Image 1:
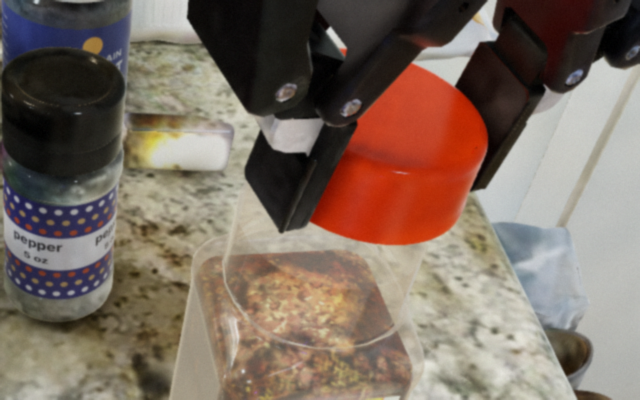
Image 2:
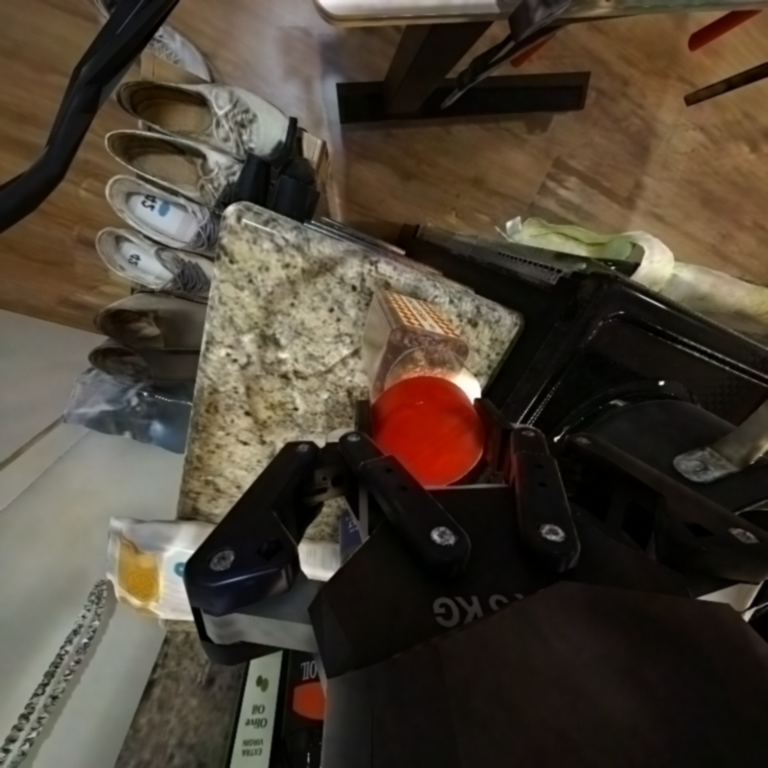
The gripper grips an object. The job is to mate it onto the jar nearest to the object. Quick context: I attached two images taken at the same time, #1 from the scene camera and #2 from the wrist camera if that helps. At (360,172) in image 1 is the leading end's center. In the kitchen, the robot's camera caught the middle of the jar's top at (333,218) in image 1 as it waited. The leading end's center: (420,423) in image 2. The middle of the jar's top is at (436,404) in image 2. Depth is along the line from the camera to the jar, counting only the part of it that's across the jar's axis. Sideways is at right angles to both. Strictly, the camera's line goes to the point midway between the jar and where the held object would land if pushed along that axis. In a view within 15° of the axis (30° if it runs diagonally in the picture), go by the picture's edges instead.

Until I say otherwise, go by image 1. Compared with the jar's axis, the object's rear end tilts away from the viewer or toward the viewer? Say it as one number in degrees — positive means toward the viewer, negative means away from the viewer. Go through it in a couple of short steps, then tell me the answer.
If it were straight, the object would be seen about 53° from end-on
It's seen about 55° from end-on
Its rear end leans 55 - 53 = 2° away from the viewer, so its leading end points toward the viewer
Answer: -2
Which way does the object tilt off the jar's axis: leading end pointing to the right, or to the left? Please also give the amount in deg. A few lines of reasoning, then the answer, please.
Leading end at (360,172)
20 mm back along its center line: (383,110)
If it were straight, that would be at (378,110)
The difference has a component of 4.0 px to the right
At about 3.99 px/mm, that's 4.0 / 3.99 = 1.0 mm
Its rear end leans asin(1.0 / 20) = 3° that way, so its leading end points to the left
Answer: 3° left
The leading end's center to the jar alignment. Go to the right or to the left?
Left
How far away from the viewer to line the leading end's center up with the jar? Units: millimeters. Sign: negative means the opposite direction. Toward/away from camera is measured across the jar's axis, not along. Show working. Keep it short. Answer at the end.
Image 1: leading end at (360,172), jar at (333,218)
Image 2: leading end at (420,423), jar at (436,404)
Let g be the gap along the axis, d the offset away from image 1's camera, and s the offset to the right in image 1
s ≈ 3.6 mm
In image 1 it looks 13.7 mm out along the axis: 0.77 g + 0.64 d - 0.01 s = 13.7
In image 2 it looks -12.1 mm across the axis (right is positive): -0.95 d - 0.31 s = -12.1
Solving: g = 8.2 mm, d = 11.6 mm
Answer: -11.6
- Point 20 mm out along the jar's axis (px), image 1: (349,158)
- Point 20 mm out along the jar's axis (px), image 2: (447,425)
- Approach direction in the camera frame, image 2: [-0.13, -0.48, 0.87]
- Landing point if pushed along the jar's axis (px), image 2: (417,414)
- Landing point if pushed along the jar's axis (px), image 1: (353,195)
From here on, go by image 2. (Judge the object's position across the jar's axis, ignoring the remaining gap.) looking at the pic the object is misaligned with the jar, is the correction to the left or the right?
to the right
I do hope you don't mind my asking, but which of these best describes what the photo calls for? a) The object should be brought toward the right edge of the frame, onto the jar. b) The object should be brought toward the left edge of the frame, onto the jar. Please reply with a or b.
a
